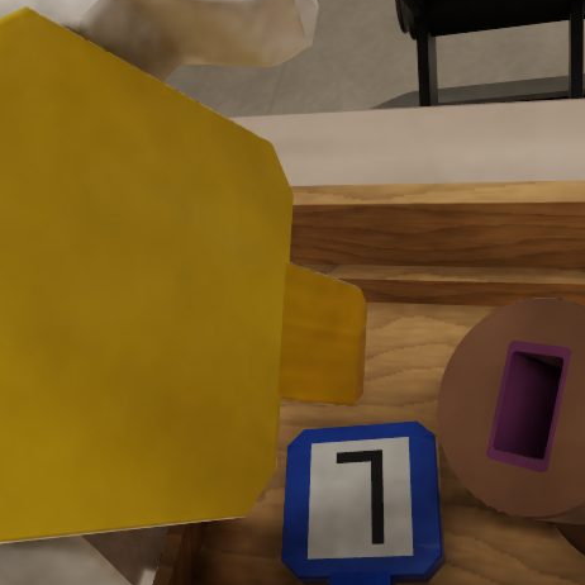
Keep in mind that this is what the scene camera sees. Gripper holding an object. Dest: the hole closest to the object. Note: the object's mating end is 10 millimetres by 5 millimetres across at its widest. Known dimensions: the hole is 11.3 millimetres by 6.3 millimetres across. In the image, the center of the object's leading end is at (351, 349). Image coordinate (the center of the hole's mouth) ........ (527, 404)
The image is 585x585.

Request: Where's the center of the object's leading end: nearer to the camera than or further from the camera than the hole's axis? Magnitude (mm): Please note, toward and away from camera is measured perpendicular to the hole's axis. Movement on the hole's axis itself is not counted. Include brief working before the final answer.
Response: Leading end at (351, 349), hole at (527, 404)
Gap along the axis ≈ 27.0 mm
Pushed straight in, it lands at (511, 398)
Its miss has a component of 17.1 px further from the camera
Scale that way ≈ 8.1 px/mm
Offset = 17.1 / 8.1 = 2.1 mm
Final answer: Further, 2.1 mm
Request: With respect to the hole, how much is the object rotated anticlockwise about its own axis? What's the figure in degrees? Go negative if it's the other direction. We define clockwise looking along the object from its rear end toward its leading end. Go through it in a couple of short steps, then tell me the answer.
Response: Across its leading end, its midline runs from (348, 401) to (353, 299)
Matched to the hole, that would run from (341, 400) to (360, 299)
So it's rolled about 9° anticlockwise
Final answer: 9
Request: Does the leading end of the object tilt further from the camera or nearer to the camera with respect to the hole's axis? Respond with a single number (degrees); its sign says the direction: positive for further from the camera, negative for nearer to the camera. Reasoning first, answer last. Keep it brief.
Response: If it were straight, the object would be seen about 44° from end-on
It's seen about 32° from end-on
Its rear end leans 44 - 32 = 12° nearer to the camera, so its leading end points further from the camera
Final answer: 12
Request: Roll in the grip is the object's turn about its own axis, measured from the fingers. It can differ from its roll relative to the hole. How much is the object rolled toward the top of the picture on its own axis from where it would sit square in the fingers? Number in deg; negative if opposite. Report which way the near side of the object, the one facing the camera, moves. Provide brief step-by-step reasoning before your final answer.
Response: Across its leading end, its midline runs from (348, 401) to (353, 299)
Square in the fingers, that would run from (341, 400) to (361, 299)
So it's rolled about 10° toward the top of the picture
Final answer: 10
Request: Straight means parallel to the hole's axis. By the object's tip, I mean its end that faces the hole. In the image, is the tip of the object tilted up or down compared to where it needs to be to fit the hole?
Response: up
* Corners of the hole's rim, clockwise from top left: (512, 350), (564, 357), (543, 461), (492, 448)
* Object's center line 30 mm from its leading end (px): (71, 289)
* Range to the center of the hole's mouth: 8.6 cm
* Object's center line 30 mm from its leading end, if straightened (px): (23, 251)
